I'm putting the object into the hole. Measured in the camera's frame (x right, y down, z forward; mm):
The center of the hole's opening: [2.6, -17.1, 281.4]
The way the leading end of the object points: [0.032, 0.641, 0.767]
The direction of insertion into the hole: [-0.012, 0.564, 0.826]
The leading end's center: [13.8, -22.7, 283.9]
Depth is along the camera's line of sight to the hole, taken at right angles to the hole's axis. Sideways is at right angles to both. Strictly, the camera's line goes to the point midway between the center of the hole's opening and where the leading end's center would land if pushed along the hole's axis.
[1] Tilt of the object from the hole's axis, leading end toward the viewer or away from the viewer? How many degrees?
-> toward, 5 deg
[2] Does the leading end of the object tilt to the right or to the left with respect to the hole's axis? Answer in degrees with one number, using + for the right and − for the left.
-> 3
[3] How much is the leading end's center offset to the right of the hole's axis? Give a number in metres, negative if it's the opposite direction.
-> 0.0108
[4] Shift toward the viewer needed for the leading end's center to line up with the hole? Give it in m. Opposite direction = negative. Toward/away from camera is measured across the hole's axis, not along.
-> 0.0067
